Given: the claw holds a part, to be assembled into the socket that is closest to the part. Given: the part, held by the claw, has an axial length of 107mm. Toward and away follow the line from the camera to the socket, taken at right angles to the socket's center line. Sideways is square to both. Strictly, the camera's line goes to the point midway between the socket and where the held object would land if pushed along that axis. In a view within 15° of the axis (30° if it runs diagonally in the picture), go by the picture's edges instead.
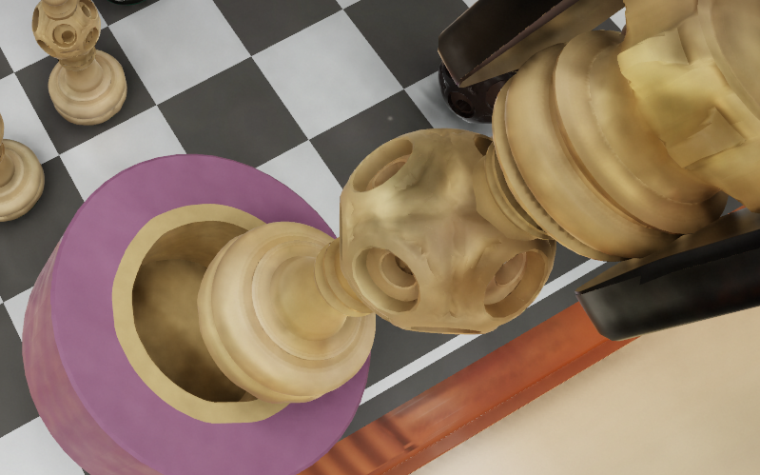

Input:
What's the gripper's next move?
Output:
Shift the part 7.9 mm up in the image and 4.2 mm closer to the camera. Then slide it straight in.
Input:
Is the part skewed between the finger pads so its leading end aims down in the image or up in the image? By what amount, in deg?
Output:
1° down
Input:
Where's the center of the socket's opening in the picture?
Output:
[223, 307]
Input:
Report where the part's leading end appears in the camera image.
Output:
[278, 314]
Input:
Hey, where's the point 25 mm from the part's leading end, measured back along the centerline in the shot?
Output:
[342, 278]
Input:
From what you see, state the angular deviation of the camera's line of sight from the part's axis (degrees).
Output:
32
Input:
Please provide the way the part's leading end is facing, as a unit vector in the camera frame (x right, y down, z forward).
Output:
[-0.34, 0.36, 0.87]
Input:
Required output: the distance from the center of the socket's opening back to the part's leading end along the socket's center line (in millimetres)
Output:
9.9
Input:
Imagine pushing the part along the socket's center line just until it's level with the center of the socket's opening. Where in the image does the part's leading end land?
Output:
[257, 327]
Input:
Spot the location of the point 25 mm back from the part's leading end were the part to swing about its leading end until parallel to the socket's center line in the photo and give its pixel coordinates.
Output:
[342, 274]
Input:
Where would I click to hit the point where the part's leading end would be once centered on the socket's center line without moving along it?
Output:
[242, 292]
